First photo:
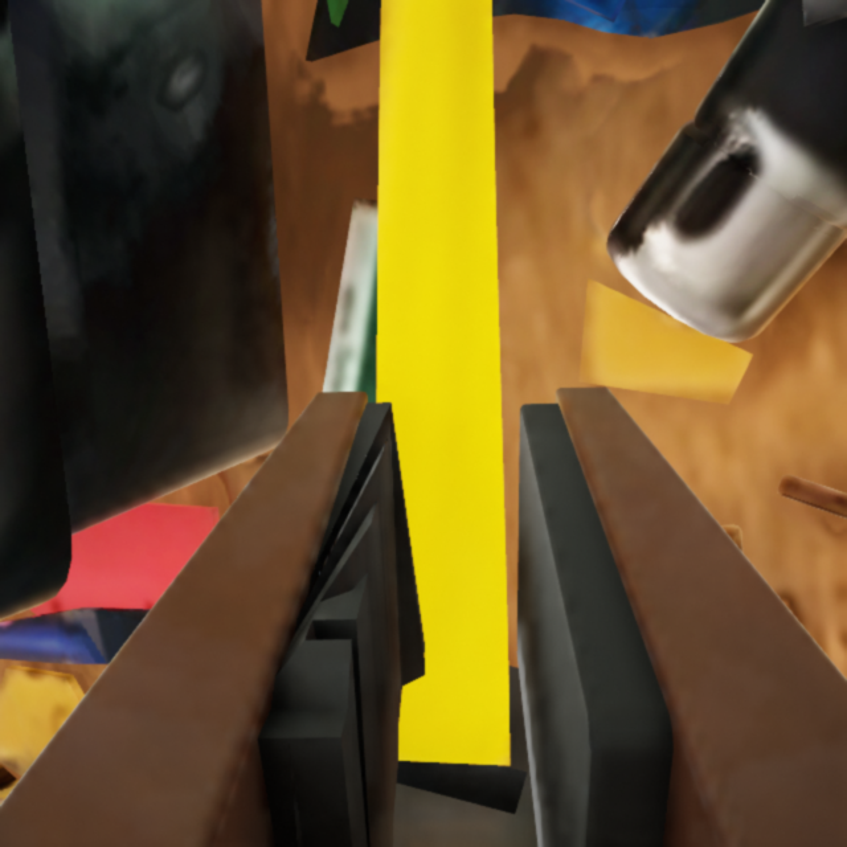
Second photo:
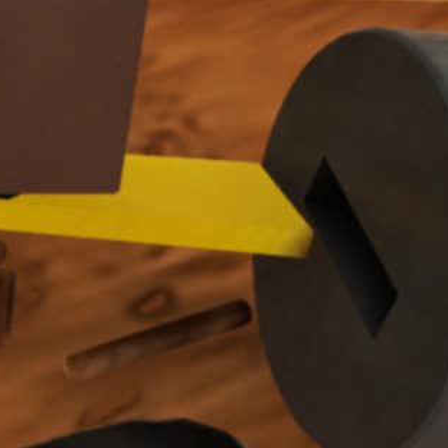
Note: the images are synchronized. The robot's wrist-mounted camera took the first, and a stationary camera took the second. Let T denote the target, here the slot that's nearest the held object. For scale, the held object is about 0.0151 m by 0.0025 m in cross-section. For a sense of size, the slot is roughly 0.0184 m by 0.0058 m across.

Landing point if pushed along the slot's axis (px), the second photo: (355, 210)
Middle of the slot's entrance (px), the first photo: (446, 773)
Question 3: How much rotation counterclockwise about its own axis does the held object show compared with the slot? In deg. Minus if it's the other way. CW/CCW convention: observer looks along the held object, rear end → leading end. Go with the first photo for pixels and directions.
+18
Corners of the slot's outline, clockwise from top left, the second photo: (324, 155), (398, 294), (373, 341), (303, 201)
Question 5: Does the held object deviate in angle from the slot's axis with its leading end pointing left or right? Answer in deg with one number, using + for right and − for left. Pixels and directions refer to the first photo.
-5
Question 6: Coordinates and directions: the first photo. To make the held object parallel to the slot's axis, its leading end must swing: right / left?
Right
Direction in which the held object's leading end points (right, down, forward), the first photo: [0.01, 0.90, 0.43]
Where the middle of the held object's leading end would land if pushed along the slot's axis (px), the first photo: (447, 798)
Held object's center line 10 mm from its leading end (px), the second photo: (174, 199)
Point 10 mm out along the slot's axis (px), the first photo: (438, 712)
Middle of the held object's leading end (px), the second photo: (282, 208)
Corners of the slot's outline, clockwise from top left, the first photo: (386, 737), (527, 772), (515, 814), (367, 775)
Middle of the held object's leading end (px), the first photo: (441, 753)
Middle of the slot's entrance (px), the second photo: (348, 245)
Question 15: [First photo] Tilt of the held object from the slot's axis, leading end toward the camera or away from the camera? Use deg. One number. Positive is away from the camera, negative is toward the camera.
+1
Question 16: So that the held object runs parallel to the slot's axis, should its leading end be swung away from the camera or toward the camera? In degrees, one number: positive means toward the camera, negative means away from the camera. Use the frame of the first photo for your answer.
+1
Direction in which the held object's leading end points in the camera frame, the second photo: [0.98, 0.08, 0.16]
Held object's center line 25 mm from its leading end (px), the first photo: (441, 571)
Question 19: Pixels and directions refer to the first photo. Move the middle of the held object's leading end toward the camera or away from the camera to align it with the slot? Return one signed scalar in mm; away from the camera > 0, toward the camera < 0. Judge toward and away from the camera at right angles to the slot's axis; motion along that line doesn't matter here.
+3.4
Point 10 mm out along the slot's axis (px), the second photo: (247, 242)
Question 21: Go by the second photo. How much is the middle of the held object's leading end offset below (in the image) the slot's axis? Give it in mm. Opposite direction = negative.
-3.1
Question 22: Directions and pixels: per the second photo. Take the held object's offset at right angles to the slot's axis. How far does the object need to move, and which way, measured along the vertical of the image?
3.1 mm toward the bottom
